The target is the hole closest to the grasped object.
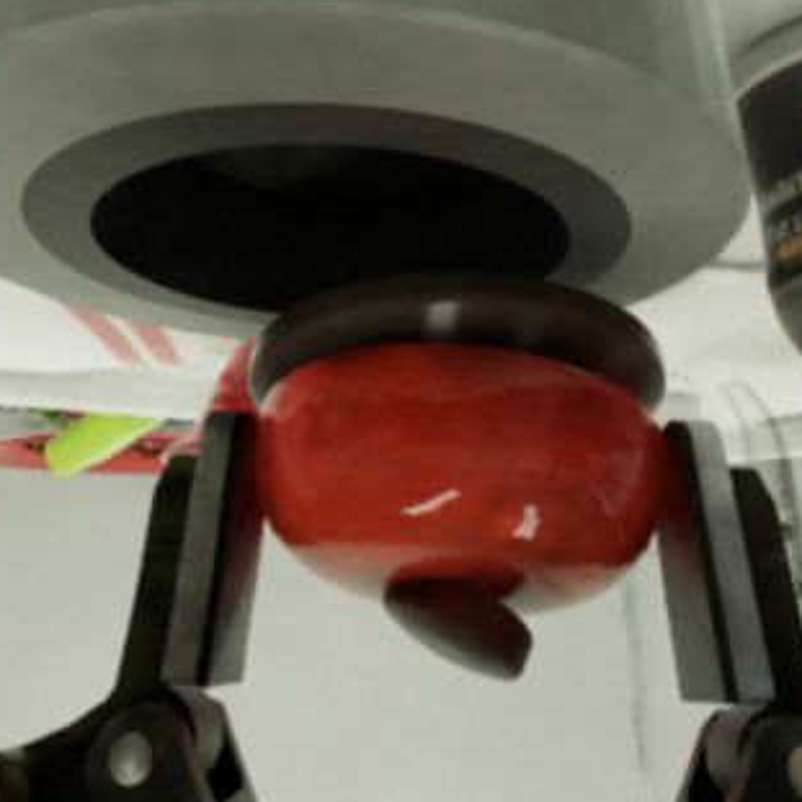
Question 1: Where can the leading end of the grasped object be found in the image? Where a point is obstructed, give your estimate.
(454, 378)
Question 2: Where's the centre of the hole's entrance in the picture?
(337, 255)
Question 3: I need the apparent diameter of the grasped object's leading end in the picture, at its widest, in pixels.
411
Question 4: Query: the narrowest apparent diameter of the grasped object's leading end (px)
180
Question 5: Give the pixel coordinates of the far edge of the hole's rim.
(350, 318)
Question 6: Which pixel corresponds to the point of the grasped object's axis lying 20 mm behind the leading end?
(455, 492)
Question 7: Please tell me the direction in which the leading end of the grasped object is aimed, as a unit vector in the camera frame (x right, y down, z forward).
[0.02, -0.80, 0.60]
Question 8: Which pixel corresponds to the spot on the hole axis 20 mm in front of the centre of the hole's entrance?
(331, 378)
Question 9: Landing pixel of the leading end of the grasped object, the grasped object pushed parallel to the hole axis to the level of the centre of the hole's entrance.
(452, 294)
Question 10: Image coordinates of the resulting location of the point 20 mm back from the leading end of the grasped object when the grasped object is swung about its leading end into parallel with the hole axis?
(456, 497)
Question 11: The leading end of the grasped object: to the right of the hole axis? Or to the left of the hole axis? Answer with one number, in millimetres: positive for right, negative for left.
+20.2
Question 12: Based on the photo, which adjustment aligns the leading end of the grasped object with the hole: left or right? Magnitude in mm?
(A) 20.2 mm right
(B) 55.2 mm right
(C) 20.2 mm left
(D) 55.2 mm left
C
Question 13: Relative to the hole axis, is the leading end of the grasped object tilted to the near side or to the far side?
far side
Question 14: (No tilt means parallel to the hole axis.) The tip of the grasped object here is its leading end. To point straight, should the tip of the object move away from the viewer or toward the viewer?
toward
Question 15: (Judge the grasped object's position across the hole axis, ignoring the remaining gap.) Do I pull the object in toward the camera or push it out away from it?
Pull it in toward the camera, 20.2 mm.
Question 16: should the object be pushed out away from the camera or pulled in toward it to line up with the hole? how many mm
pulled in toward the camera, 20.2 mm
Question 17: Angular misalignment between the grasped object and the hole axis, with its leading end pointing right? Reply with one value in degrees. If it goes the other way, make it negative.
+1
